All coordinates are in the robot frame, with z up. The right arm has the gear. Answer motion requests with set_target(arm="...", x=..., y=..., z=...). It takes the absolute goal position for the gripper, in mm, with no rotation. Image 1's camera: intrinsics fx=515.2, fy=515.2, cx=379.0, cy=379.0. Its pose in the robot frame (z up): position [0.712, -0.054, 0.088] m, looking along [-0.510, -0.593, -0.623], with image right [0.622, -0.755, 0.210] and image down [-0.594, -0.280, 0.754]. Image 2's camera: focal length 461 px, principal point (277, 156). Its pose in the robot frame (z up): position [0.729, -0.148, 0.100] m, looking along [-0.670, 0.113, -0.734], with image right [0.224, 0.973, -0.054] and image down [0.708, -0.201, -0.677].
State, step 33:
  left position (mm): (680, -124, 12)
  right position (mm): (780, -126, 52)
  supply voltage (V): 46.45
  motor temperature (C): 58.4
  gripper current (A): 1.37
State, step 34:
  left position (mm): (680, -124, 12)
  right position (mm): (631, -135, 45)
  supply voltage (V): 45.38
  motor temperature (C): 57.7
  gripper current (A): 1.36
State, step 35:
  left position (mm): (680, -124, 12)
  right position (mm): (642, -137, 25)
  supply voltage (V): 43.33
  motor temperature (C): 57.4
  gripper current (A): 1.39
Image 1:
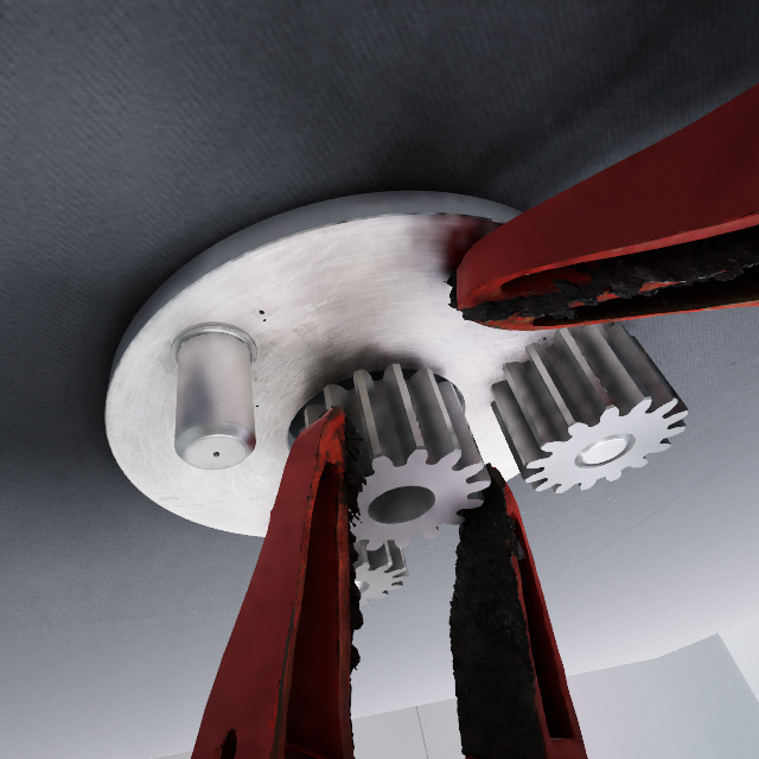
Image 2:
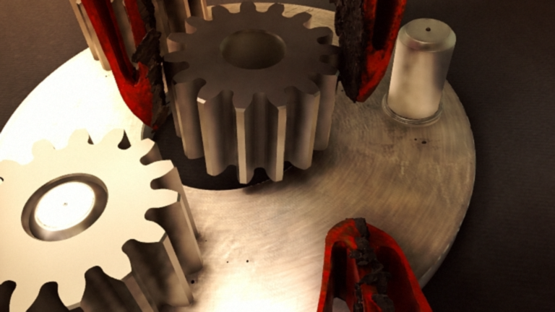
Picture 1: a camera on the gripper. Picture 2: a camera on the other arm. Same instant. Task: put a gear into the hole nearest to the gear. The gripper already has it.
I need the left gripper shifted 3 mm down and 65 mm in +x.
set_target(arm="left", x=745, y=-124, z=9)
